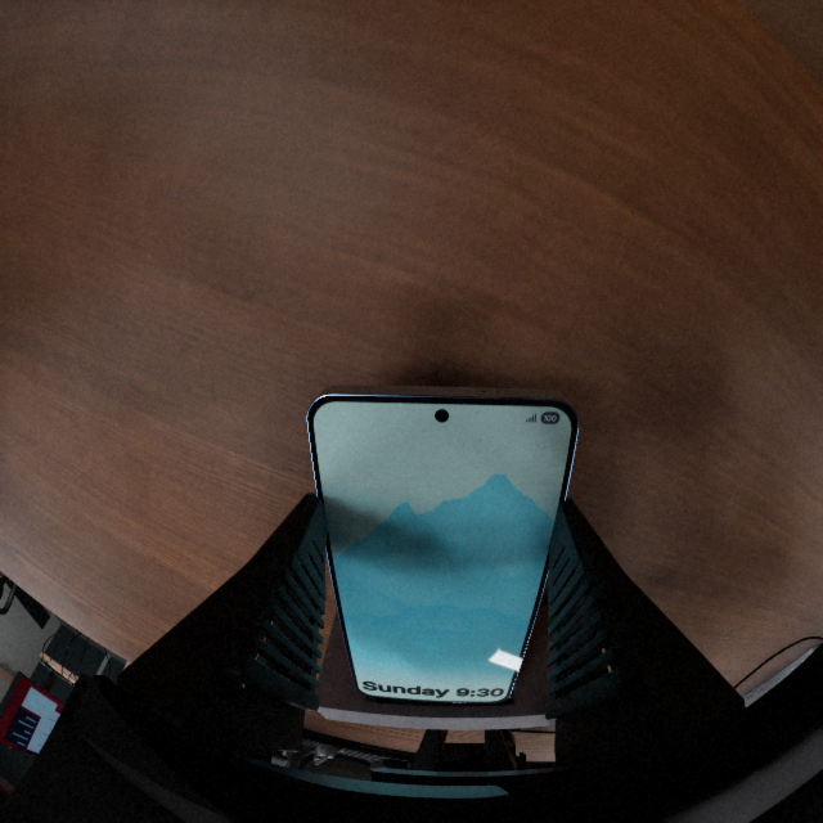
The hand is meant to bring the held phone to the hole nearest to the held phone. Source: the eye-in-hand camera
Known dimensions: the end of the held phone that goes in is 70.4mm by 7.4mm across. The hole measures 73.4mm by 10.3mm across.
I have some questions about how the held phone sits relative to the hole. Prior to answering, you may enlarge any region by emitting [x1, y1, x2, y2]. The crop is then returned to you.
[140, 330, 590, 780]
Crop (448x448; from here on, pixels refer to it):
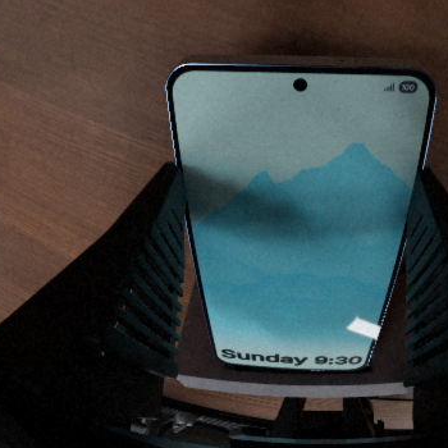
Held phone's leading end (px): (290, 363)
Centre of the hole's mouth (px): (297, 364)
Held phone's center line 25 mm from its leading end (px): (291, 337)
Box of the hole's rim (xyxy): [223, 351, 373, 372]
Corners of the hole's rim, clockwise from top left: (226, 351), (373, 353), (373, 372), (223, 369)
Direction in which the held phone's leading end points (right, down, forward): [0.01, 0.93, 0.37]
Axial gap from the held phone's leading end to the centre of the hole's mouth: 8.4 mm
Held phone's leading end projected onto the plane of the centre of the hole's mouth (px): (292, 368)

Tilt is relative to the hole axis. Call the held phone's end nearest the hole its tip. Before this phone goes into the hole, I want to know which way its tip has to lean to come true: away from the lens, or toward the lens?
Away from the lens

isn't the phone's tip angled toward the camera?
yes

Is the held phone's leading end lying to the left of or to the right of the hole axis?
Left

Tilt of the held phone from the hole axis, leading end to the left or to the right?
Left

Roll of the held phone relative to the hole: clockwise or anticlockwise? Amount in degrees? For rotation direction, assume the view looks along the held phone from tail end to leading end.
2° anticlockwise

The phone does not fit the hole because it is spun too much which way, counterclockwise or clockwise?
counterclockwise

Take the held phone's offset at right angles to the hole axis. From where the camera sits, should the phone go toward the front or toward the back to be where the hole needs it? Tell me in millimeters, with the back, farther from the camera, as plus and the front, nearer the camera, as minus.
+1.2 mm

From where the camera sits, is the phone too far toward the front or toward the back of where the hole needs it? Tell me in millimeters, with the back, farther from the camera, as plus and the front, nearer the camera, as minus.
-1.2 mm
